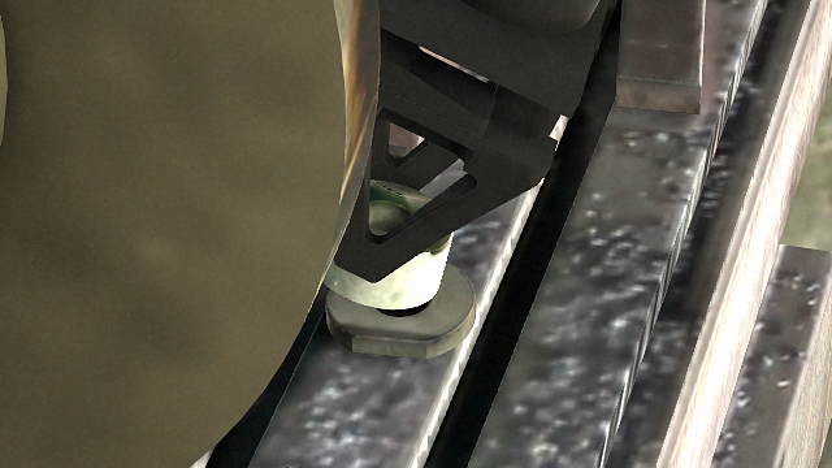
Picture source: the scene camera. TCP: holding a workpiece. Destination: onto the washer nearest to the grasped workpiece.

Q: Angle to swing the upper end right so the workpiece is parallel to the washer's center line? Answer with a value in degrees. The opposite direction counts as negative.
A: -15

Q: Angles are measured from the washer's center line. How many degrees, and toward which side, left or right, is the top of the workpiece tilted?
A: 15 degrees, right

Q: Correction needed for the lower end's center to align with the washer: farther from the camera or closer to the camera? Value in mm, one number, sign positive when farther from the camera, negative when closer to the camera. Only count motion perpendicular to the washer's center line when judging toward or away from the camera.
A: -3.0

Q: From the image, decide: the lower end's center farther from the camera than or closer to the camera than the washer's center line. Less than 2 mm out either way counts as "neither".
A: Farther

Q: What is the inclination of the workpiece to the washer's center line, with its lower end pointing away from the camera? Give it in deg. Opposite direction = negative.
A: -4
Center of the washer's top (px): (400, 298)
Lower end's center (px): (375, 271)
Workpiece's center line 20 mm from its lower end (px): (388, 218)
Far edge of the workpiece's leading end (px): (372, 234)
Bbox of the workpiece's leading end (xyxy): [311, 233, 438, 310]
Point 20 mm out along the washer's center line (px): (398, 246)
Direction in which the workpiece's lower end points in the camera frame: [-0.22, 0.82, 0.54]
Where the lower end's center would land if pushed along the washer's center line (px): (376, 293)
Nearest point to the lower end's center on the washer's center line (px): (399, 276)
